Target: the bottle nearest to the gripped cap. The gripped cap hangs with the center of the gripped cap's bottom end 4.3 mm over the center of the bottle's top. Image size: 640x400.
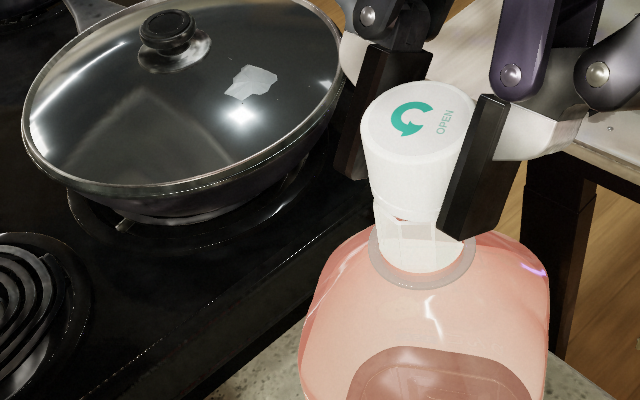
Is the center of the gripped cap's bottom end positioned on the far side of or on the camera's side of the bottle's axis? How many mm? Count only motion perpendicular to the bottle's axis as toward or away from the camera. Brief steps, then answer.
Leading end at x=425, y=177, bottle at x=417, y=192
Gap along the axis ≈ 4.3 mm
Pushed straight on, it lands at x=426, y=188
Its miss has a component of 3.3 px away from the camera
Scale that way ≈ 2.55 px/mm
Offset = 3.3 / 2.55 = 1.3 mm
So: 1.3 mm to the far side

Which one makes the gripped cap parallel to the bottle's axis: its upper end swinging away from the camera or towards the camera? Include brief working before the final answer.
If it were straight, the gripped cap would be seen about 45° from end-on
It's seen about 41° from end-on
Its upper end leans 45 - 41 = 4° towards the camera, so its leading end points away from the camera
So: away

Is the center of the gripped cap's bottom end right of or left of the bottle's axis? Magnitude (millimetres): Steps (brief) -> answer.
Leading end at x=425, y=177, bottle at x=417, y=192
Gap along the axis ≈ 4.3 mm
Pushed straight on, it lands at x=426, y=188
Its miss has a component of 9.3 px right
Scale that way ≈ 3.56 px/mm
Offset = 9.3 / 3.56 = 2.6 mm
So: 2.6 mm right

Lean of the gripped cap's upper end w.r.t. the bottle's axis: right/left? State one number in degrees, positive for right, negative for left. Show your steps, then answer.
Leading end at x=425, y=177
20 mm back along its center line: x=419, y=126
If it were straight, that would be at x=422, y=123
The difference has a component of 3.3 px left
At about 3.92 px/mm, that's 3.3 / 3.92 = 0.8 mm
Its upper end leans asin(0.8 / 20) = 2° that way, so its leading end points right
So: -2
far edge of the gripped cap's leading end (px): x=422, y=137
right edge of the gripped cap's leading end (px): x=483, y=172
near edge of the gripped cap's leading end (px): x=429, y=222
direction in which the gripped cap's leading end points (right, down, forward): [0.20, 0.63, 0.75]
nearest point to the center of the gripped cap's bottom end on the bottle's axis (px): x=416, y=181
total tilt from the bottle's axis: 4°
